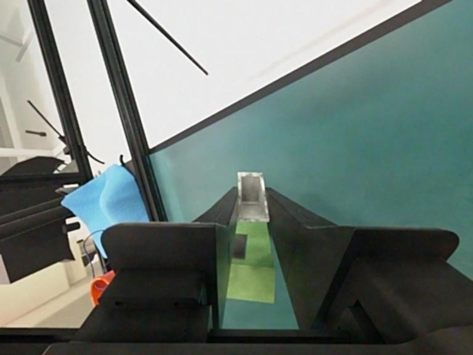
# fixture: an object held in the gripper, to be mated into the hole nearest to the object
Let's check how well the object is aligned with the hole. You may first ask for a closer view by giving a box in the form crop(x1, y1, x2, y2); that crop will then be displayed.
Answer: crop(160, 140, 340, 320)
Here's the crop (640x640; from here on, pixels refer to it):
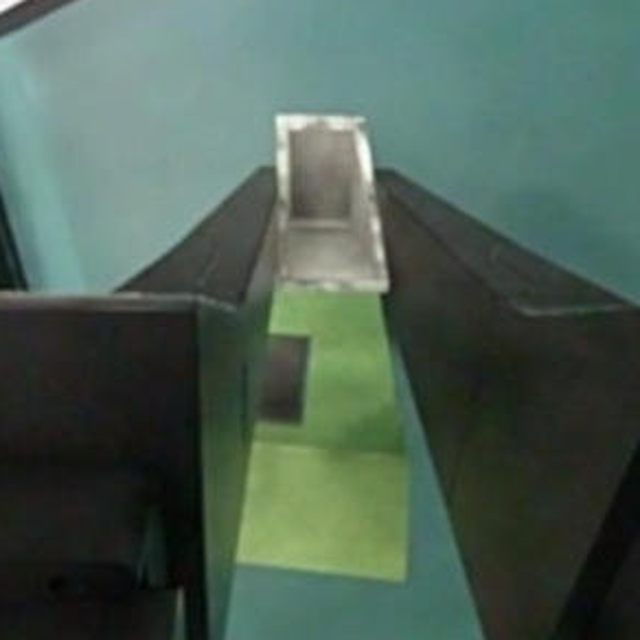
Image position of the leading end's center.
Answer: [323, 261]
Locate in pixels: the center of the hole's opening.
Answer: [259, 370]
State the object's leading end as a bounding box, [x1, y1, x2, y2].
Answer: [275, 235, 388, 294]
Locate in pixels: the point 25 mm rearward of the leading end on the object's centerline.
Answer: [327, 136]
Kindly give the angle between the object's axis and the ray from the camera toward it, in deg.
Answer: 70°
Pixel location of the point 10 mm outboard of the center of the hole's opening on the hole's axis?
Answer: [259, 326]
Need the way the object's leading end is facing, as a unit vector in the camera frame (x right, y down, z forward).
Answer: [-0.01, 0.99, 0.13]
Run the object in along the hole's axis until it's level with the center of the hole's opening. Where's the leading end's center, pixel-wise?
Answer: [321, 390]
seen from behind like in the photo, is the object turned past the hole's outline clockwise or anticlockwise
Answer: anticlockwise
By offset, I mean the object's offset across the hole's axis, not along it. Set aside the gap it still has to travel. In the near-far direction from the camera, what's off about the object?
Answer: It's too near the camera.
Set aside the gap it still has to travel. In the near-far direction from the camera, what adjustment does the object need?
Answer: Move it farther from the camera.
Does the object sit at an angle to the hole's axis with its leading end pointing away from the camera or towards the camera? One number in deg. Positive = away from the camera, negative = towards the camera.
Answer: 1
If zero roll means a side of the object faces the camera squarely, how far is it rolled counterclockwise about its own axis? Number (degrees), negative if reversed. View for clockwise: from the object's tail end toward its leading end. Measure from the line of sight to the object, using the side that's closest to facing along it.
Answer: 7
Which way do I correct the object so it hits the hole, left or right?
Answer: left
